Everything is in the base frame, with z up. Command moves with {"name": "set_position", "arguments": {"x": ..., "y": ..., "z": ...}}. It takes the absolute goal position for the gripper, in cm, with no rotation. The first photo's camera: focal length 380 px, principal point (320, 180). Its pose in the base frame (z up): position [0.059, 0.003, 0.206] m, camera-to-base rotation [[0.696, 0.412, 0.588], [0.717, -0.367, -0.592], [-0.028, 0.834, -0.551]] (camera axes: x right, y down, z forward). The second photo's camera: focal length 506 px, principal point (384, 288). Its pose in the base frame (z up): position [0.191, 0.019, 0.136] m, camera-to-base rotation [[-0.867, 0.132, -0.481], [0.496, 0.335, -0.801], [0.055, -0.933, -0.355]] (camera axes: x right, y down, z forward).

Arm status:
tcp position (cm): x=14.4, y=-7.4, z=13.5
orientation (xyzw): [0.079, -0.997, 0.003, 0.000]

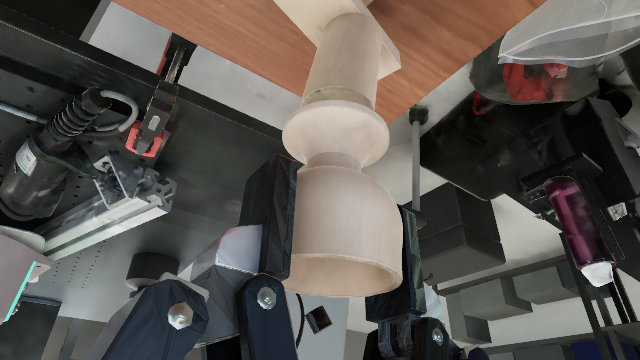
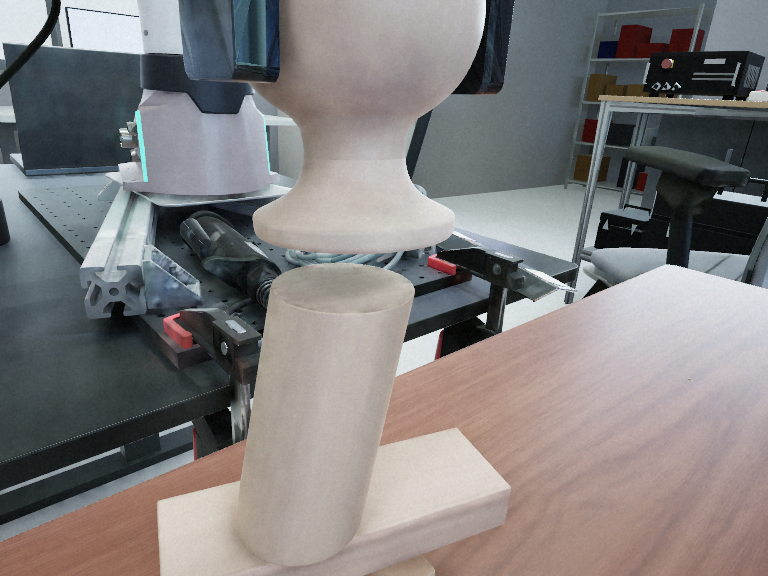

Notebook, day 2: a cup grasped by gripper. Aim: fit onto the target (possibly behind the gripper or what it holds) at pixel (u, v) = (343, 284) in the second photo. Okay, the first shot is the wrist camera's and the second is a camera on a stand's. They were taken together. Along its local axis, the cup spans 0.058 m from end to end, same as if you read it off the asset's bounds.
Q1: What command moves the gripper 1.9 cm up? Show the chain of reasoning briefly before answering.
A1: Now at x=14.4, y=-7.4, z=13.5
Move by x=0.0, y=0.0, z=1.9
x: 14.4 + 0.0 = 14.4
y: -7.4 + 0.0 = -7.4
z: 13.5 + 1.9 = 15.4
Answer: {"name": "set_position", "arguments": {"x": 14.4, "y": -7.4, "z": 15.4}}
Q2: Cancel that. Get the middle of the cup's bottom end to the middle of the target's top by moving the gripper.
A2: {"name": "set_position", "arguments": {"x": 14.6, "y": -7.5, "z": 12.3}}
